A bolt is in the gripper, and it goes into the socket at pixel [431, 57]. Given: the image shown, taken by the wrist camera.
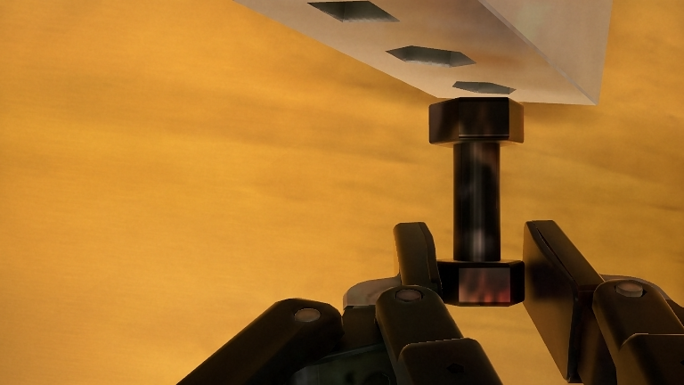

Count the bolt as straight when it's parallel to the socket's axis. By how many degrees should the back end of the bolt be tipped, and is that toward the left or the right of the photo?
8°, toward the left.
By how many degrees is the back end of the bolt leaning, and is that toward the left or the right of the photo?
8°, toward the right.
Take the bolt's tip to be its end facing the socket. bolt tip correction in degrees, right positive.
8
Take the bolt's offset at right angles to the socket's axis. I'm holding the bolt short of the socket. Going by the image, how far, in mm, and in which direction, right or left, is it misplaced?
12 mm, right
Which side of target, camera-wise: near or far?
Near.
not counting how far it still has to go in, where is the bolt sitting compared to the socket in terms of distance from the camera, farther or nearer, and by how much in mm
nearer, 6 mm
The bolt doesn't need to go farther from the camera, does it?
Yes, it does.
